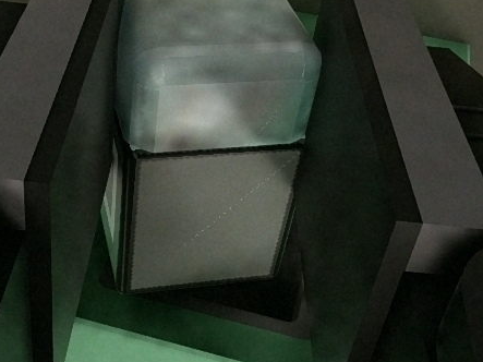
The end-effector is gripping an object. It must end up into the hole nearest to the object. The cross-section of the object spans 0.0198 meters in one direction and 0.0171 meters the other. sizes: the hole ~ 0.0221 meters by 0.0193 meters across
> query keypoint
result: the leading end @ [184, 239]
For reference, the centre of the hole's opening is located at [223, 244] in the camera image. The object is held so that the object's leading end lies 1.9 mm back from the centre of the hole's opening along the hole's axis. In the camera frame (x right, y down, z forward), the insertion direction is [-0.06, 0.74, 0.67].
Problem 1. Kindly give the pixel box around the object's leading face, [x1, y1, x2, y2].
[96, 189, 278, 299]

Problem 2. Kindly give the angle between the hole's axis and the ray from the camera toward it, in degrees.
43 deg

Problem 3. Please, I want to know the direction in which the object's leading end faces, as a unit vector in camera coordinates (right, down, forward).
[-0.09, 0.75, 0.66]

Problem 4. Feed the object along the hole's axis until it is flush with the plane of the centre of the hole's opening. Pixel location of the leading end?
[183, 249]

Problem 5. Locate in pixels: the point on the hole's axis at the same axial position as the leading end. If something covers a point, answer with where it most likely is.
[225, 234]

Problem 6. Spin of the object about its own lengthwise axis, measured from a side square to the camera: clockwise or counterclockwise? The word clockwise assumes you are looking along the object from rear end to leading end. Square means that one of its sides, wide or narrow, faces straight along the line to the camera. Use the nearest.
counterclockwise

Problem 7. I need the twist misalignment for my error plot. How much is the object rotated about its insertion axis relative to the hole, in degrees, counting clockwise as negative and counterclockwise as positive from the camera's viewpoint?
28°

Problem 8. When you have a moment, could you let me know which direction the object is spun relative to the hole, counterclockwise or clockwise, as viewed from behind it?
Counterclockwise

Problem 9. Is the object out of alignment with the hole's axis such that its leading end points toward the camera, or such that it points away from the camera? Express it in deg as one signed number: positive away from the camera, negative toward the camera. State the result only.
-1

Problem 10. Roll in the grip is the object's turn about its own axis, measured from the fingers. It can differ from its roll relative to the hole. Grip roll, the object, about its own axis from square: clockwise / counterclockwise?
counterclockwise

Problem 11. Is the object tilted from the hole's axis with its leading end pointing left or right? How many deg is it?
left, 1 deg

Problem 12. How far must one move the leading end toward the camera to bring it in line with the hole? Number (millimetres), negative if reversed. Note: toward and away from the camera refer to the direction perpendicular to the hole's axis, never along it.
-1.9

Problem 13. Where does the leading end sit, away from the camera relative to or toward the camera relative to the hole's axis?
toward

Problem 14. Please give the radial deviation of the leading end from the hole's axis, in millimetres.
5.5 mm
